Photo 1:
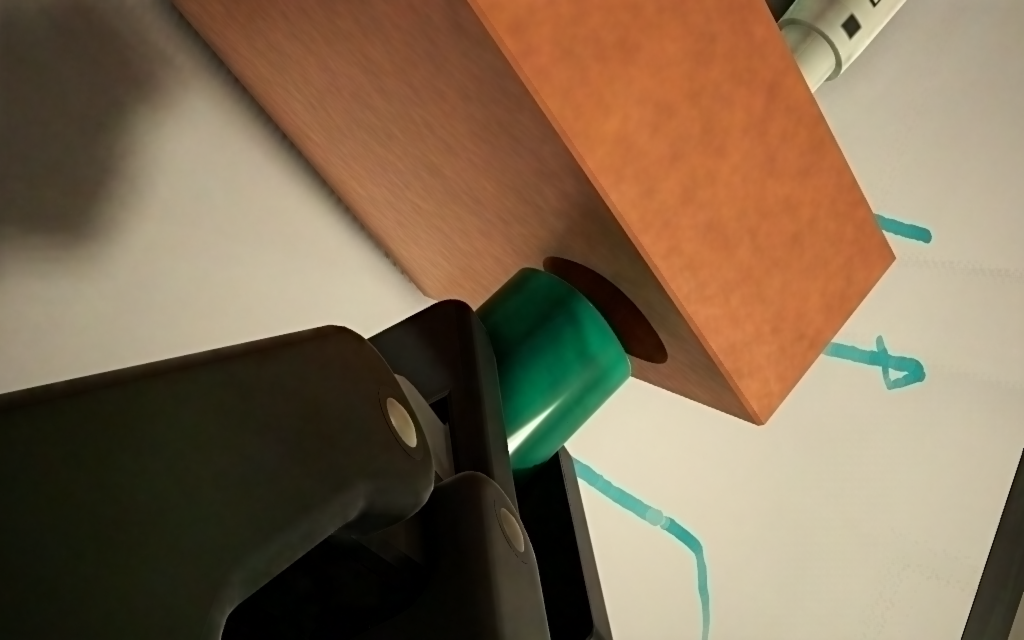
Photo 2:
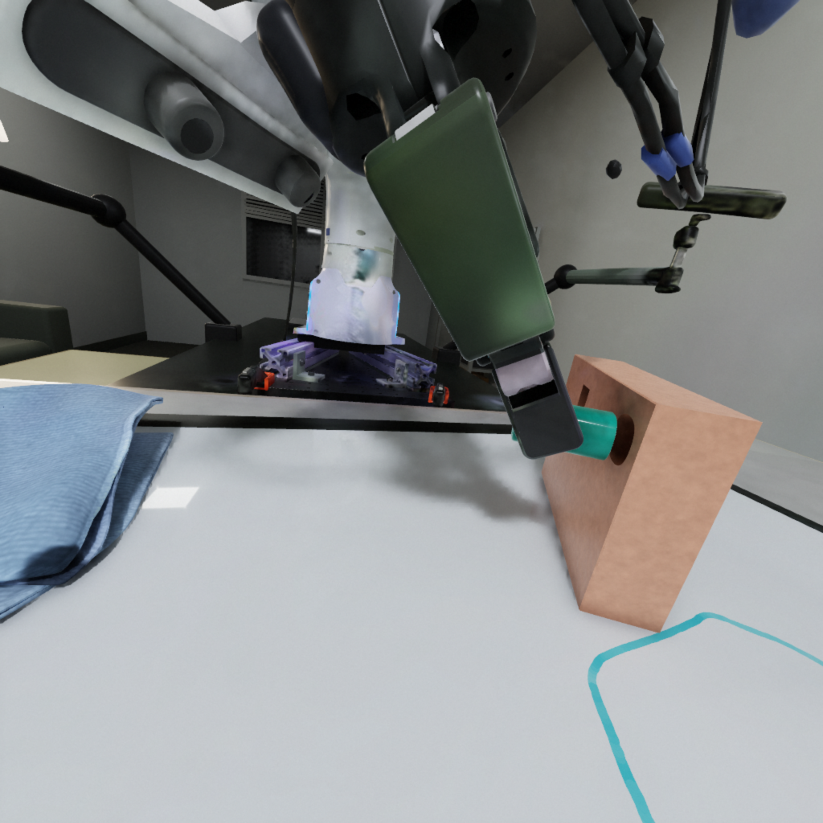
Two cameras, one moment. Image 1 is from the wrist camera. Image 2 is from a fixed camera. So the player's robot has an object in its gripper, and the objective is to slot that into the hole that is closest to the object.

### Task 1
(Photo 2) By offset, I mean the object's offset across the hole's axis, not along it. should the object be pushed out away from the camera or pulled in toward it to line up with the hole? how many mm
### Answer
pulled in toward the camera, 2 mm
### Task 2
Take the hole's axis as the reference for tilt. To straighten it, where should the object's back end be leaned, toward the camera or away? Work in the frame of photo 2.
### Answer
It should be leaned toward the camera.
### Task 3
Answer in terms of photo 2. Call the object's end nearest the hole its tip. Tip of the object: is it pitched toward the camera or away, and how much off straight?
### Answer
Toward, 4.8°
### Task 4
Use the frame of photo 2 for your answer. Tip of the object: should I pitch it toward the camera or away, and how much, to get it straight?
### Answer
Away, 4.8°
